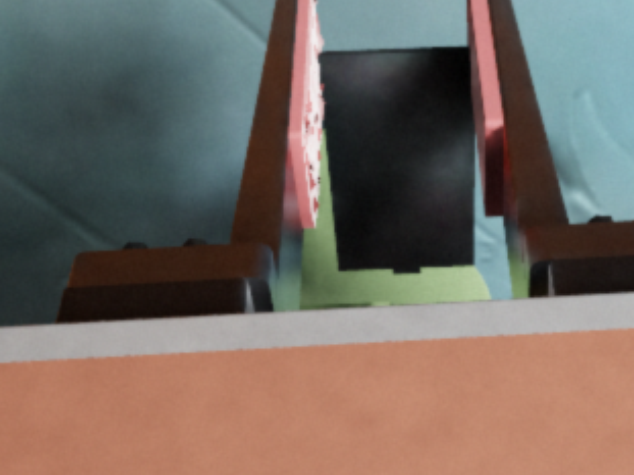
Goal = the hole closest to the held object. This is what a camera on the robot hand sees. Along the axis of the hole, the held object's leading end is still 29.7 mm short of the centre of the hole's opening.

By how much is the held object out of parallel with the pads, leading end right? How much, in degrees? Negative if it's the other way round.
-1

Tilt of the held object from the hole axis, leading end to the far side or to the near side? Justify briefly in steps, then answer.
If it were straight, the held object would be seen about 49° from end-on
It's seen about 45° from end-on
Its back end leans 49 - 45 = 4° to the near side, so its leading end points to the far side
Answer: far side

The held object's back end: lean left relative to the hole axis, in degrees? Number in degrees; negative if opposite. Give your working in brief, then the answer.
Leading end at [406, 271]
50 mm back along its center line: [397, 79]
If it were straight, that would be at [397, 71]
The difference has a component of 1.1 px left
At about 5.32 px/mm, that's 1.1 / 5.32 = 0.2 mm
Its back end leans asin(0.2 / 50) = 0° that way
Answer: 0

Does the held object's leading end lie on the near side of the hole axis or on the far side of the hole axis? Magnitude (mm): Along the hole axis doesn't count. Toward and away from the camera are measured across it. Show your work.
Leading end at [406, 271], hole at [341, 311]
Gap along the axis ≈ 29.7 mm
Pushed straight in, it lands at [411, 370]
Its miss has a component of 63.5 px to the near side
Scale that way ≈ 3.05 px/mm
Offset = 63.5 / 3.05 = 20.8 mm
Answer: 20.8 mm to the near side
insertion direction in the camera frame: [0.03, 0.83, 0.56]
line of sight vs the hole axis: 47°
